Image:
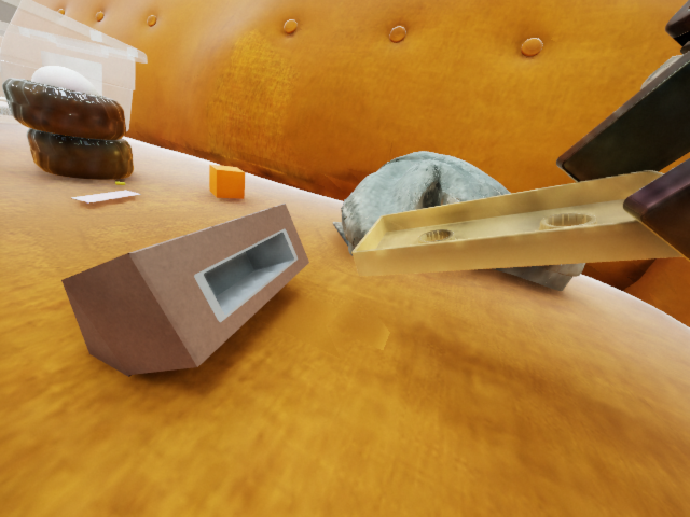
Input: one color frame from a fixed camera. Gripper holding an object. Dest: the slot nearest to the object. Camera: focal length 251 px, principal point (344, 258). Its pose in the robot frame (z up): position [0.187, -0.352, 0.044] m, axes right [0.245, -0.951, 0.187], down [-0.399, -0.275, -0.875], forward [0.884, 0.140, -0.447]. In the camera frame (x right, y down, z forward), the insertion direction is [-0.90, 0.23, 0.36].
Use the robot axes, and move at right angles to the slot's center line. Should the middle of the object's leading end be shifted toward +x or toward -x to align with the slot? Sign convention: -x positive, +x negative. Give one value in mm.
27.1

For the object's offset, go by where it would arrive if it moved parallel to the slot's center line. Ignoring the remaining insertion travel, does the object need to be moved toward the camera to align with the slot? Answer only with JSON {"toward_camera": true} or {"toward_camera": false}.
{"toward_camera": true}

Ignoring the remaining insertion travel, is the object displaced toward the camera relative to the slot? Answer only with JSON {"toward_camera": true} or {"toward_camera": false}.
{"toward_camera": false}

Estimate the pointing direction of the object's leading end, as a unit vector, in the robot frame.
[0.15, 0.88, -0.44]

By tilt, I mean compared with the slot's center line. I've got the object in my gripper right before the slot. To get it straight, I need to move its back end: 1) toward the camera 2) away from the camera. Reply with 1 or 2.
2

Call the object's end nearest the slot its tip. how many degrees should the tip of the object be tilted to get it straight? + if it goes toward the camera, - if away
+7°

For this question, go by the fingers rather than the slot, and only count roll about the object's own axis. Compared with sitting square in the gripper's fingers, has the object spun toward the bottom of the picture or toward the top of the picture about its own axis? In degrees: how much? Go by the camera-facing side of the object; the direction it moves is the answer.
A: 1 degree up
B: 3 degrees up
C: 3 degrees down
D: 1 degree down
B

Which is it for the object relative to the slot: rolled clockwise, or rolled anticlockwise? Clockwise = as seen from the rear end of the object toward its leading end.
anticlockwise

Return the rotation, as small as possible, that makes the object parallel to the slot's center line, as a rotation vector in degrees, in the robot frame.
[-5, 5, 7]

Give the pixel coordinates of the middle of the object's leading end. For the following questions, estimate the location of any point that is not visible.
(370, 242)

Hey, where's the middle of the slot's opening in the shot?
(259, 264)

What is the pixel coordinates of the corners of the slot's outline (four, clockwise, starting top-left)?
(202, 273), (282, 231), (294, 259), (225, 315)

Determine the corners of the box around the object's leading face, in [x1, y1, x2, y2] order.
[350, 215, 385, 277]

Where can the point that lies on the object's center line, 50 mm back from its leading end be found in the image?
(518, 223)

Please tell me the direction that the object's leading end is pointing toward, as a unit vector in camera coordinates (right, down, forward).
[-0.89, 0.09, 0.45]

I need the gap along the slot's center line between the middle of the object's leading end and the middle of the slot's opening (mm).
32.6 mm

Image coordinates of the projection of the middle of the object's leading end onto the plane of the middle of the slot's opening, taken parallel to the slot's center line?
(303, 260)

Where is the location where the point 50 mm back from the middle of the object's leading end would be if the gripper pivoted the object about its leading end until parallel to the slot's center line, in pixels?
(510, 203)
